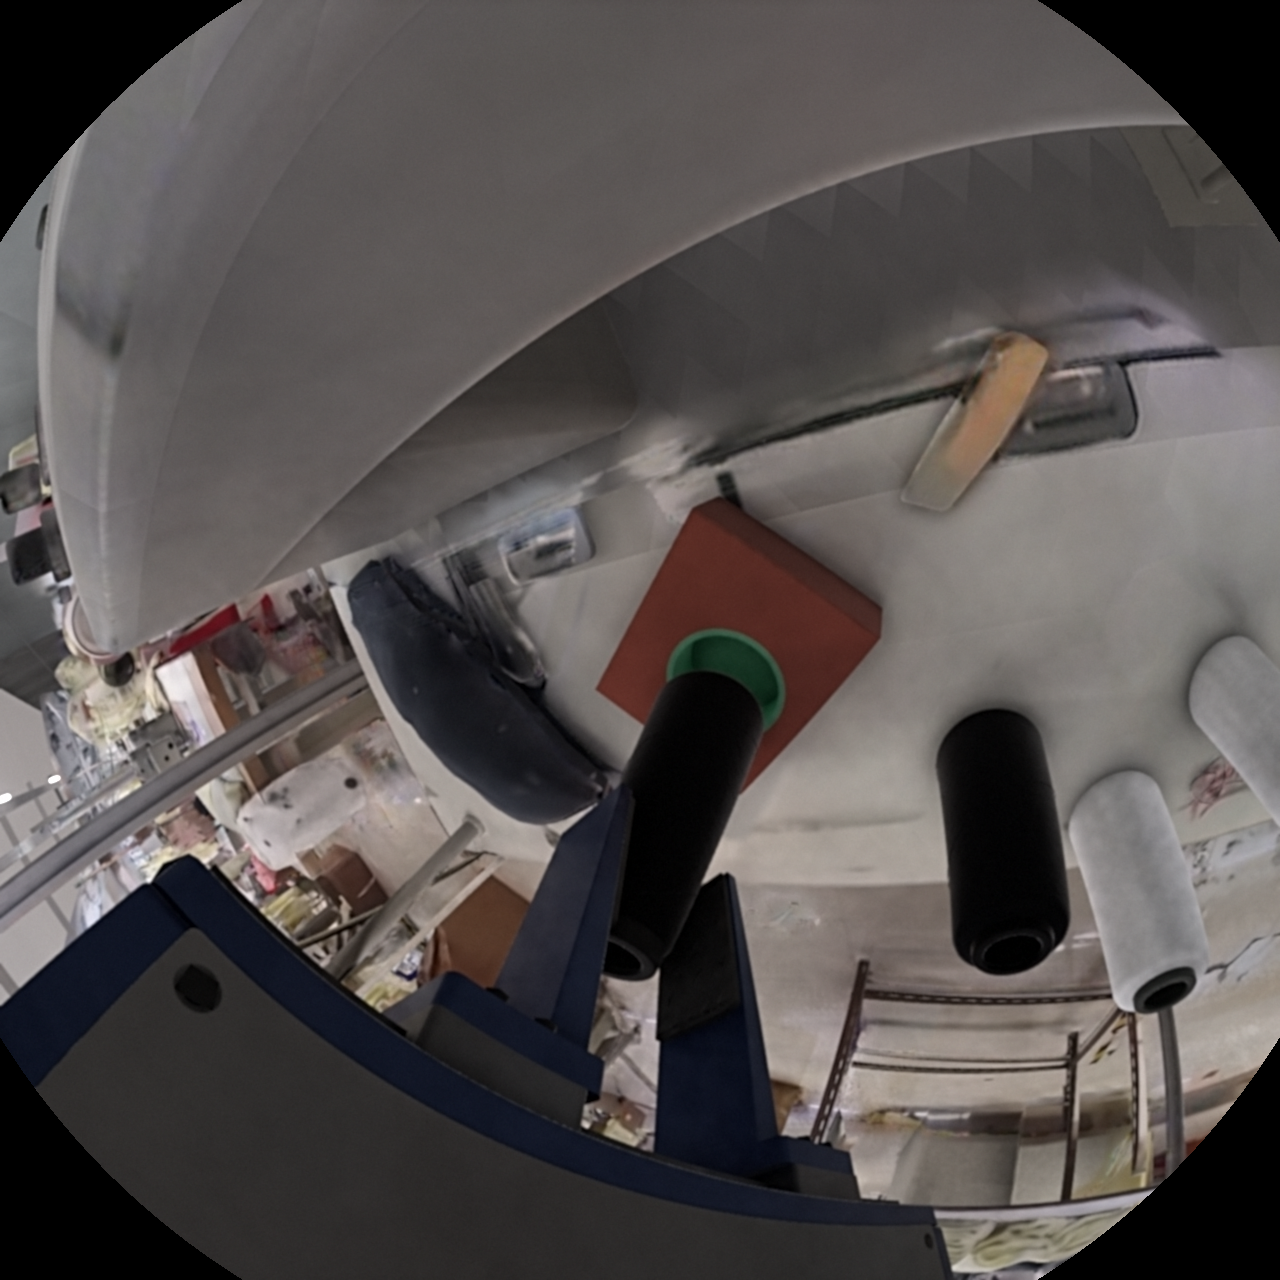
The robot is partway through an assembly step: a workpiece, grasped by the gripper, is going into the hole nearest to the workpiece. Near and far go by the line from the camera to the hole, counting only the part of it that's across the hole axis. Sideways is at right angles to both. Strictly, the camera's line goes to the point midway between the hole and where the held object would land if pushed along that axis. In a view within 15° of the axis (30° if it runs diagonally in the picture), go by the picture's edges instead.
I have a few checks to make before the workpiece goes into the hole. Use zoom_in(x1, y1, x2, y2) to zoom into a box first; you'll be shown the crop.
zoom_in(360, 500, 820, 960)
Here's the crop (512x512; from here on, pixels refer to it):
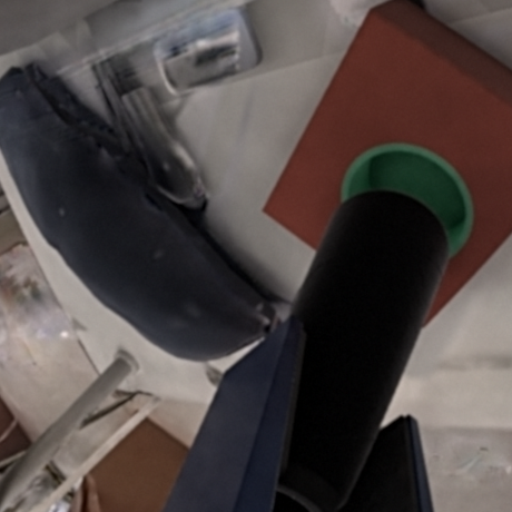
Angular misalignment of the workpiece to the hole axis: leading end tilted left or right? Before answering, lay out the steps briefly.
Leading end at [390, 238]
50 mm back along its center line: [352, 329]
If it were straight, that would be at [335, 319]
The difference has a component of 19.6 px right
At about 3.28 px/mm, that's 19.6 / 3.28 = 6.0 mm
Its back end leans asin(6.0 / 50) = 7° that way, so its leading end points left
Answer: Left
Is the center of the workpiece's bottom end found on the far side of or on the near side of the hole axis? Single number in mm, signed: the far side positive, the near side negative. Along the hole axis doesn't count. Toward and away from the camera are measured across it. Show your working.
Leading end at [390, 238], hole at [405, 209]
Gap along the axis ≈ 10.1 mm
Pushed straight in, it lands at [398, 224]
Its miss has a component of 16.8 px to the far side
Scale that way ≈ 2.18 px/mm
Offset = 16.8 / 2.18 = 7.7 mm
Answer: 7.7
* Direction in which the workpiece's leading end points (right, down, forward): [0.34, -0.44, 0.83]
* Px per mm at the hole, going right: 2.6
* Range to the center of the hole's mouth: 21.9 cm
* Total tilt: 7 degrees
